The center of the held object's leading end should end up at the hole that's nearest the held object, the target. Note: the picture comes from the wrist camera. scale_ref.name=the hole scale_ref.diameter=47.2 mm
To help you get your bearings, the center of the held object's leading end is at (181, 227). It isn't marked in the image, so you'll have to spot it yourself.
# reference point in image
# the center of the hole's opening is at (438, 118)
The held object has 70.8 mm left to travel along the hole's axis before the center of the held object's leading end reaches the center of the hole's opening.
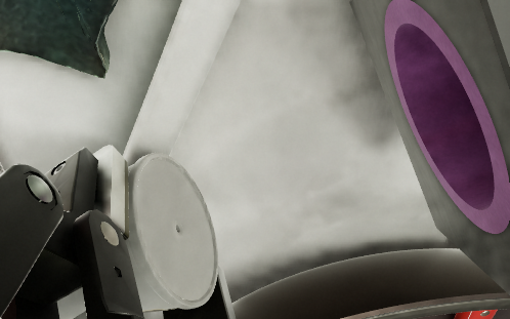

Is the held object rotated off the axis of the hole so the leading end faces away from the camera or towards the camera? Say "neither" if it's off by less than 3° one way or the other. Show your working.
If it were straight, the held object would be seen about 107° from end-on
It's seen about 117° from end-on
Its tail end leans 117 - 107 = 10° away from the camera, so its leading end points towards the camera
So: Towards
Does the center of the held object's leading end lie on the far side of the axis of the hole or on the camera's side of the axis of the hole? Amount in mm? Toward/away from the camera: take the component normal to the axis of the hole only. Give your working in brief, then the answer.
Leading end at (181, 227), hole at (438, 118)
Gap along the axis ≈ 70.8 mm
Pushed straight in, it lands at (433, 121)
Its miss has a component of 5.7 px away from the camera
Scale that way ≈ 1.17 px/mm
Offset = 5.7 / 1.17 = 4.9 mm
So: Far side, 4.9 mm
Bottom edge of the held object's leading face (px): (206, 303)
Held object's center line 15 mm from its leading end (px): (139, 240)
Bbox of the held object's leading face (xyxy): [133, 152, 219, 307]
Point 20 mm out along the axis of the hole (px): (355, 152)
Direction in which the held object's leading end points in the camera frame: [0.85, -0.28, -0.45]
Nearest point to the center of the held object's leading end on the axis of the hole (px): (176, 228)
